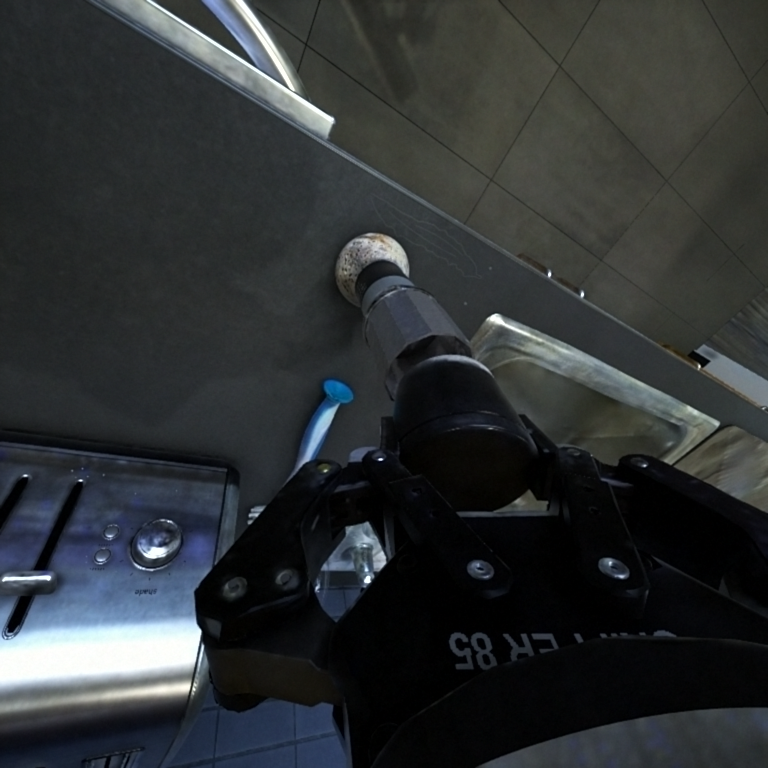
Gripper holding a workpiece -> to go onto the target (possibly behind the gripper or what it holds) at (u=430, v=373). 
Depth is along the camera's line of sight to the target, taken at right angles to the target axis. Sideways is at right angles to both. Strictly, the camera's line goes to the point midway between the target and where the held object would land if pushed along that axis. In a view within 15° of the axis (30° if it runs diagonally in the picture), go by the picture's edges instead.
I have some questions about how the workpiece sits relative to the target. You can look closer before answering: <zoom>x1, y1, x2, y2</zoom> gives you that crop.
<zoom>310, 340, 530, 560</zoom>
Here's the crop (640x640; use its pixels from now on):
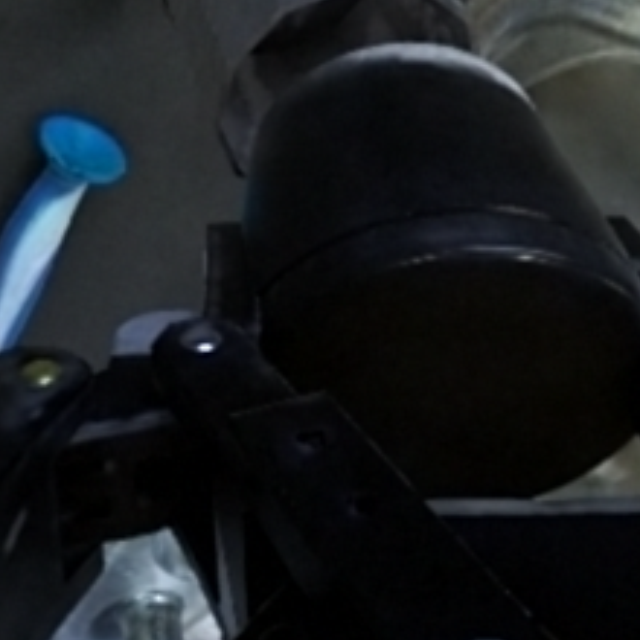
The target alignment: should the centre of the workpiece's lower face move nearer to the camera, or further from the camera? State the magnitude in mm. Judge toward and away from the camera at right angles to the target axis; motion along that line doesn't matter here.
Nearer, 9.4 mm
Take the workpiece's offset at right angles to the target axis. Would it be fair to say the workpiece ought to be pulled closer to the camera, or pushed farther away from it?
pulled
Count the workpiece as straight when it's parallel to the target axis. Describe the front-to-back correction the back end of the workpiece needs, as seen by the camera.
Leaning away from the camera
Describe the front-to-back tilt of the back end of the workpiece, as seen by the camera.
Leaning toward the camera
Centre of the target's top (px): [351, 98]
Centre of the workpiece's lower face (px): [392, 159]
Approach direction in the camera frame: [-0.23, -0.61, 0.76]
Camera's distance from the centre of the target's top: 18.1 cm
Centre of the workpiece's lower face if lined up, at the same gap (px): [368, 128]
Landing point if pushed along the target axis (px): [374, 129]
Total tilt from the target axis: 13°
